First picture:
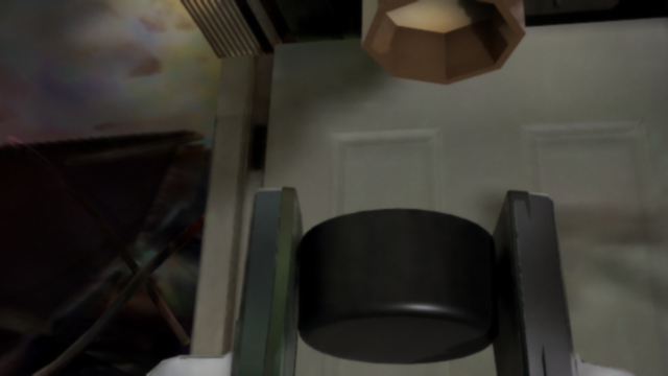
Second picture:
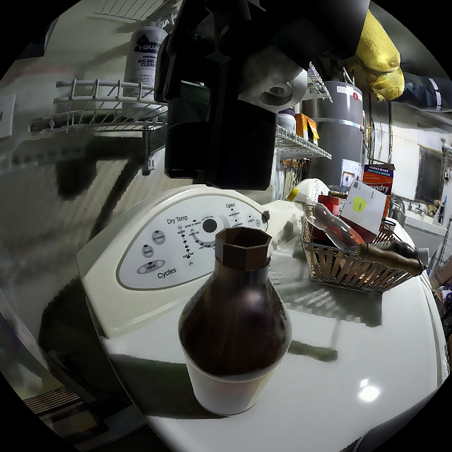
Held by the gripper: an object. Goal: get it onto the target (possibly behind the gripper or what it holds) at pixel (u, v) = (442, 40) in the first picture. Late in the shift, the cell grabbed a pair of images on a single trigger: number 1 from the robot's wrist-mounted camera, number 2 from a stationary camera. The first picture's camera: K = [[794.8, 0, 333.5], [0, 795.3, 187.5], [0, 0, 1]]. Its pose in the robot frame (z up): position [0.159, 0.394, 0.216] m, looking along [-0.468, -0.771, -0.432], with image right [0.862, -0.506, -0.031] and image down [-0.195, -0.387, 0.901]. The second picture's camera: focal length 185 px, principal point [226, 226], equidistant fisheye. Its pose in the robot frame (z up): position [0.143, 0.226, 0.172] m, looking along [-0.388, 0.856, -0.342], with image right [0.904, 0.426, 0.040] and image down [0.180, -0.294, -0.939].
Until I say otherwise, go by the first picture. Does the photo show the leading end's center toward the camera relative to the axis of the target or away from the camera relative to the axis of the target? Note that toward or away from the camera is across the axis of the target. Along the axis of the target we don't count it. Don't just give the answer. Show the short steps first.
The first picture: leading end at [396, 247], target at [442, 40]
The second picture: leading end at [205, 168], target at [244, 236]
Let g be the gap along the axis, d the offset away from the first picture's camera, and s the offset to the right in the first picture
s ≈ -7.8 mm
In the first picture it looks 32.1 mm out along the axis: 0.81 g + 0.59 d + 0.02 s = 32.1
In the second picture it looks 23.9 mm out along the axis: 0.92 g - 0.29 d - 0.26 s = 23.9
Solving: g = 28.6 mm, d = 15.4 mm
=> away

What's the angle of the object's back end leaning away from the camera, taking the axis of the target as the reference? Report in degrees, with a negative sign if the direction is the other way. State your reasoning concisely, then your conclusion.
Leading end at [396, 247]
10 mm back along its center line: [396, 307]
If it were straight, that would be at [396, 307]
The difference has a component of 0.2 px toward the camera
At about 1.94 px/mm, that's 0.2 / 1.94 = 0.1 mm
Its back end leans asin(0.1 / 10) = 1° that way, so its leading end points away from the camera
=> -1

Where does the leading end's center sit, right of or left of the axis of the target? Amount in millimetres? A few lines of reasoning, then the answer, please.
Leading end at [396, 247], target at [442, 40]
Gap along the axis ≈ 28.6 mm
Pushed straight on, it lands at [395, 95]
Its miss has a component of 47.1 px left
Scale that way ≈ 6.04 px/mm
Offset = 47.1 / 6.04 = 7.8 mm
=> left, 7.8 mm
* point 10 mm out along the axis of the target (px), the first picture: [444, 94]
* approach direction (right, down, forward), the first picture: [0.03, -0.90, 0.43]
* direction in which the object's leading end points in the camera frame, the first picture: [0.03, -0.90, 0.44]
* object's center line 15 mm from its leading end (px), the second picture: [207, 130]
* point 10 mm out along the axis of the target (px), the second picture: [246, 214]
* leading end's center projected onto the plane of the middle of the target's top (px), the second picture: [204, 238]

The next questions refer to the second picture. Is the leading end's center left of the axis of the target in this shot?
yes

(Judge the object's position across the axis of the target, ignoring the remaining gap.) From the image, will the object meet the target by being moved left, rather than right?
No

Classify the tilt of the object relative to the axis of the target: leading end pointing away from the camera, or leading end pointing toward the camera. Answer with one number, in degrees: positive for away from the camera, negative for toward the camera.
0
